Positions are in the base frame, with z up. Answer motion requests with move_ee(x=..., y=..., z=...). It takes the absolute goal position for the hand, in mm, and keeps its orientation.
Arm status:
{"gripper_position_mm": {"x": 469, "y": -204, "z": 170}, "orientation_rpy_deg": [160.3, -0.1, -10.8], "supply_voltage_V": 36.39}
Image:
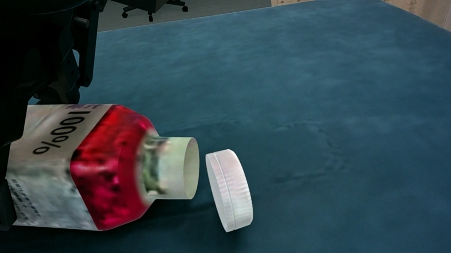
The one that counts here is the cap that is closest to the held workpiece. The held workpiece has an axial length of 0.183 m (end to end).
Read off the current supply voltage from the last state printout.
36.39 V
